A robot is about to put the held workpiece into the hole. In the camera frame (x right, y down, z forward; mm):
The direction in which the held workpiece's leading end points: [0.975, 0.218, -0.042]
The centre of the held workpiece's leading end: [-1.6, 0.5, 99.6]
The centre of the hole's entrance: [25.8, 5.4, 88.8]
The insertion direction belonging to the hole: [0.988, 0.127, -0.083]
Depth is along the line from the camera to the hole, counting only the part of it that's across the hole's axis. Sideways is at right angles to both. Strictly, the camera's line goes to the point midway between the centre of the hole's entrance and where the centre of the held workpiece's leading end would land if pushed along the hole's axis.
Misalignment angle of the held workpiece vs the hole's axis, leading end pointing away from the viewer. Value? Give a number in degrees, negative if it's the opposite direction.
2

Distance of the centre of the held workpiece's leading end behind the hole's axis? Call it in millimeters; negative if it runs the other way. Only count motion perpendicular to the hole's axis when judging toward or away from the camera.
8.4

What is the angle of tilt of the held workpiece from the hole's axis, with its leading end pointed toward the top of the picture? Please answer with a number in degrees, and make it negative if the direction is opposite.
-5

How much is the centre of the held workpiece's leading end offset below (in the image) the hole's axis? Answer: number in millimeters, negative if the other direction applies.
-1.5
